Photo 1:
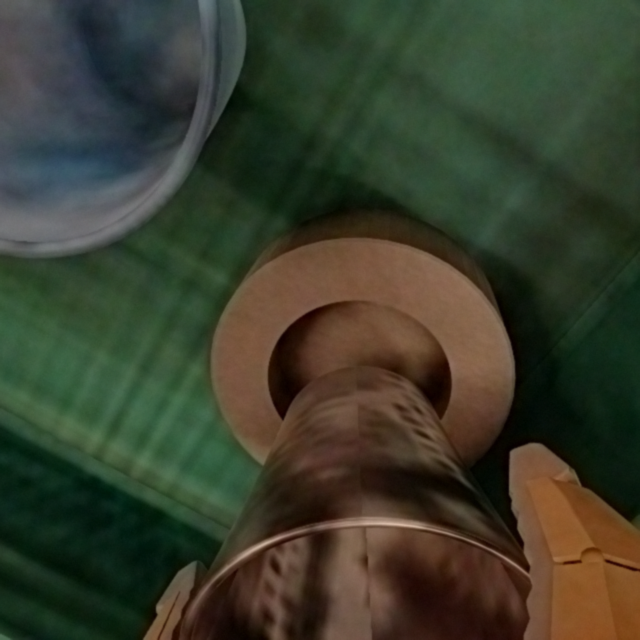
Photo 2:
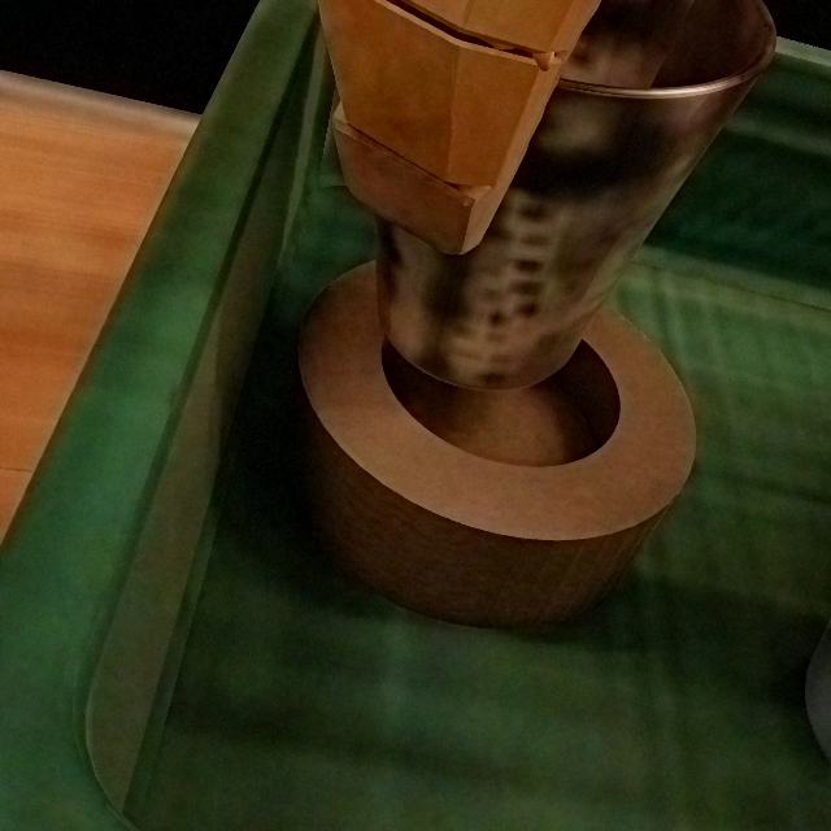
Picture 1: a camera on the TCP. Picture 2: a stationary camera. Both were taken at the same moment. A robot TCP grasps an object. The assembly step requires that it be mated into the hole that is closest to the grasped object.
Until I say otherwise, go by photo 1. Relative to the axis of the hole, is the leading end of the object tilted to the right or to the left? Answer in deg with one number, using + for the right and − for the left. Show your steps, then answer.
Leading end at (360, 428)
50 mm back along its center line: (366, 557)
If it were straight, that would be at (345, 558)
The difference has a component of 20.7 px to the right
At about 4.51 px/mm, that's 20.7 / 4.51 = 4.6 mm
Its tail end leans asin(4.6 / 50) = 5° that way, so its leading end points to the left
Answer: -5

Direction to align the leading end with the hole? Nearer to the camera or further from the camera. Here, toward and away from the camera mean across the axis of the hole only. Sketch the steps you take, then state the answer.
Photo 1: leading end at (360, 428), hole at (357, 384)
Photo 2: leading end at (475, 323), hole at (502, 373)
Let g be the gap along the axis, d the offset away from photo 1's camera, and s the offset to the right in photo 1
s ≈ 2.2 mm
In photo 1 it looks 12.7 mm out along the axis: 0.52 g + 0.86 d - 0.01 s = 12.7
In photo 2 it looks 8.2 mm out along the axis: 0.78 g + 0.48 d - 0.4 s = 8.2
Solving: g = 4.0 mm, d = 12.3 mm
Answer: Nearer

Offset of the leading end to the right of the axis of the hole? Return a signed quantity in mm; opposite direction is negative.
+2.2

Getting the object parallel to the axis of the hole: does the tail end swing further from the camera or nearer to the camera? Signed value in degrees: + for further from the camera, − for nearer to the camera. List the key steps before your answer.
If it were straight, the object would be seen about 35° from end-on
It's seen about 34° from end-on
Its tail end leans 35 - 34 = 1° nearer to the camera, so its leading end points further from the camera
Answer: +1
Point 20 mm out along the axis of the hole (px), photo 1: (352, 423)
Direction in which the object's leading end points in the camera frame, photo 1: [0.03, -0.41, 0.91]
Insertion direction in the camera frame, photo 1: [0.12, -0.42, 0.90]
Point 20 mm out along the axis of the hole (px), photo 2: (530, 302)
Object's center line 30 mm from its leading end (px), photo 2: (505, 213)
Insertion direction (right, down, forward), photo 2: [-0.23, 0.70, 0.68]
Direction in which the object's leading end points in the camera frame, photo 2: [-0.15, 0.67, 0.73]
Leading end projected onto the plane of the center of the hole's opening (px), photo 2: (470, 336)
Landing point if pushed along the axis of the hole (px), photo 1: (360, 420)

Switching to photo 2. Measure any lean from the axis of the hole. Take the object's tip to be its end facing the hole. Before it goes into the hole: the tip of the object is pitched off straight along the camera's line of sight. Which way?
Away from the lens

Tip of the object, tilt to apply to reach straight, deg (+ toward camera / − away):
4°

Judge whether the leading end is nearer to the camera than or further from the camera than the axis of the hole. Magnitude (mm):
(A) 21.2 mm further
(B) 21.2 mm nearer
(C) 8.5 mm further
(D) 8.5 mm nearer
C

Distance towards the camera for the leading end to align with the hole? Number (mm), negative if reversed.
+8.5
